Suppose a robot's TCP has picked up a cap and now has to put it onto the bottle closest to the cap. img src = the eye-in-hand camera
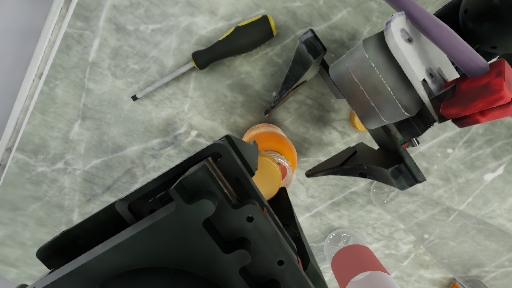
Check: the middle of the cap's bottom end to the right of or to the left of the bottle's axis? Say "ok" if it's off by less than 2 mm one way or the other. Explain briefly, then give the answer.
Leading end at (255, 173), bottle at (271, 178)
Gap along the axis ≈ 4.6 mm
Pushed straight on, it lands at (255, 171)
Its miss has a component of 15.6 px to the left
Scale that way ≈ 1.18 px/mm
Offset = 15.6 / 1.18 = 13.2 mm
Answer: Left
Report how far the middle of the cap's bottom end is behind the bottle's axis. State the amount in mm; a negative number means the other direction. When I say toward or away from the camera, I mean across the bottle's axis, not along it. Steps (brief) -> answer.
Leading end at (255, 173), bottle at (271, 178)
Gap along the axis ≈ 4.6 mm
Pushed straight on, it lands at (255, 171)
Its miss has a component of 9.1 px toward the viewer
Scale that way ≈ 1.11 px/mm
Offset = 9.1 / 1.11 = 8.2 mm
Answer: -8.2
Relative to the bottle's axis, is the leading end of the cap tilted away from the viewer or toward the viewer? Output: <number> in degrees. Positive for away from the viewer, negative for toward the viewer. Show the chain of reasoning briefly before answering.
Leading end at (255, 173)
10 mm back along its center line: (255, 178)
If it were straight, that would be at (255, 178)
The difference has a component of 0.3 px toward the viewer
At about 1.21 px/mm, that's 0.3 / 1.21 = 0.2 mm
Its tail end leans asin(0.2 / 10) = 1° that way, so its leading end points away from the viewer
Answer: 1
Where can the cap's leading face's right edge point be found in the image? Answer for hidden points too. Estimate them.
(279, 170)
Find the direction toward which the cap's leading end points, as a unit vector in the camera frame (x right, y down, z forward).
[-0.05, -0.20, 0.98]
